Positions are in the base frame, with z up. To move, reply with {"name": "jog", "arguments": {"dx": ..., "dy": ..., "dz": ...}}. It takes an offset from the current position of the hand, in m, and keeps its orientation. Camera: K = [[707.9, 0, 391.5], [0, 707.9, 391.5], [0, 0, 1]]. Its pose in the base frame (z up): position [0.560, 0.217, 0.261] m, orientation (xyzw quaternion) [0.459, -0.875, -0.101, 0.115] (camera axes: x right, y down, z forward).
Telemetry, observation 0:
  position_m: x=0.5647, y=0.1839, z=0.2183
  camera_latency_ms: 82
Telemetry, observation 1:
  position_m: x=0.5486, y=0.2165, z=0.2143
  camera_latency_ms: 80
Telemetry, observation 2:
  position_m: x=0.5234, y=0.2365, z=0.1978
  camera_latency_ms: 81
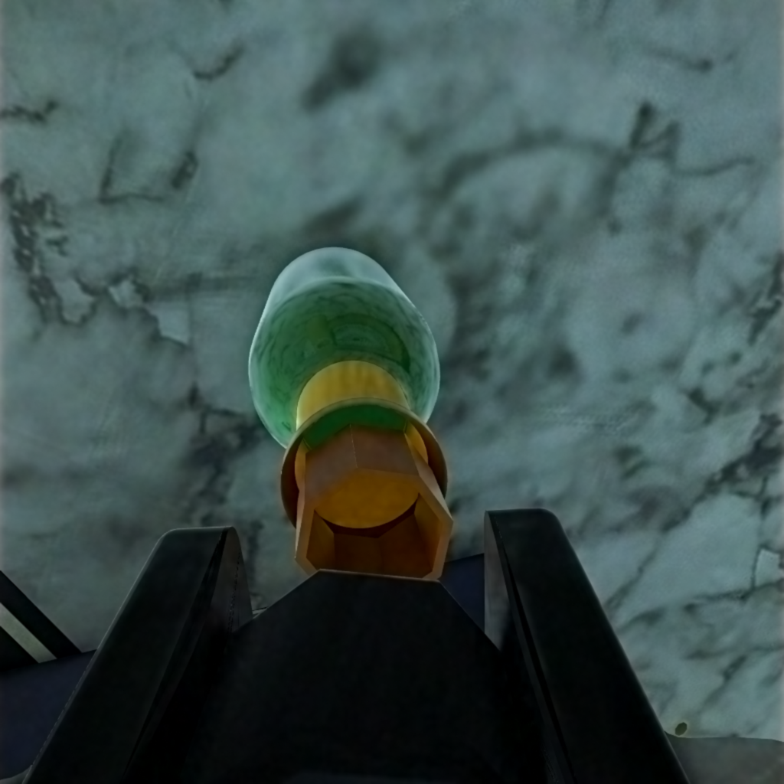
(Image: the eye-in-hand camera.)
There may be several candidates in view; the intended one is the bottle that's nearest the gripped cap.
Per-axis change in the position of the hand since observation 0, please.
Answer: x=-0.0413, y=0.0526, z=-0.0205

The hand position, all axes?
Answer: x=0.5234, y=0.2365, z=0.1978

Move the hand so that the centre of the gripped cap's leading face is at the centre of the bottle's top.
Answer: {"name": "jog", "arguments": {"dx": -0.0038, "dy": -0.0019, "dz": -0.0314}}

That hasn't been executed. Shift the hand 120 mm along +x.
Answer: {"name": "jog", "arguments": {"dx": 0.1200, "dy": 0.0000, "dz": 0.0000}}
